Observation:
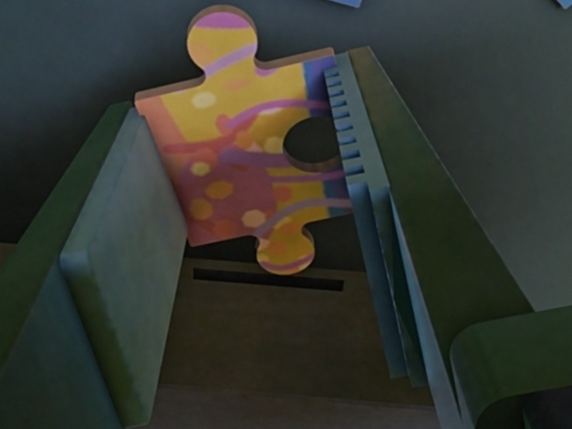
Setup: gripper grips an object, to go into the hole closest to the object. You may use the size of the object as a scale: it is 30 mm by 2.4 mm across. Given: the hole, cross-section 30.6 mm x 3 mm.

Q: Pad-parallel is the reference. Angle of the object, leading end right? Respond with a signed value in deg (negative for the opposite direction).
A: 0
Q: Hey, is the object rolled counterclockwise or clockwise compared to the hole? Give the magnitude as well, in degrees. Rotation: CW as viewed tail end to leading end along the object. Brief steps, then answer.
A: Across its leading end, its midline runs from (271, 273) to (311, 265)
Matched to the hole, that would run from (271, 271) to (311, 266)
So it's rolled about 6° counterclockwise
So: 6 degrees counterclockwise
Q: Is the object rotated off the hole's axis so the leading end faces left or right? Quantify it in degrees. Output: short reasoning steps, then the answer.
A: Leading end at (291, 269)
50 mm back along its center line: (215, 17)
If it were straight, that would be at (320, 15)
The difference has a component of 104.2 px left
At about 7.27 px/mm, that's 104.2 / 7.27 = 14.3 mm
Its tail end leans asin(14.3 / 50) = 17° that way, so its leading end points right
So: 17 degrees right
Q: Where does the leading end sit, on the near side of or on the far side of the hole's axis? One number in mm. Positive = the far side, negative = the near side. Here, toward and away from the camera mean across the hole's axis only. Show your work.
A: Leading end at (291, 269), hole at (268, 279)
Gap along the axis ≈ 18.2 mm
Pushed straight in, it lands at (283, 336)
Its miss has a component of 54.6 px to the near side
Scale that way ≈ 4.02 px/mm
Offset = 54.6 / 4.02 = 13.6 mm
So: -13.6
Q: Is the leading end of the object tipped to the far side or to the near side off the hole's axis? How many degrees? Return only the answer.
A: 0 degrees
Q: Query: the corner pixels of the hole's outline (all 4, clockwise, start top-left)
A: (193, 268), (343, 280), (344, 291), (191, 279)
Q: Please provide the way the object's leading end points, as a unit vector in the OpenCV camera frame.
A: [0.24, 0.80, 0.55]
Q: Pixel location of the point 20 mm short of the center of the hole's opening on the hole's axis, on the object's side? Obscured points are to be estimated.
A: (274, 206)
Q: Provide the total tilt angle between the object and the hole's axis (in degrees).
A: 17
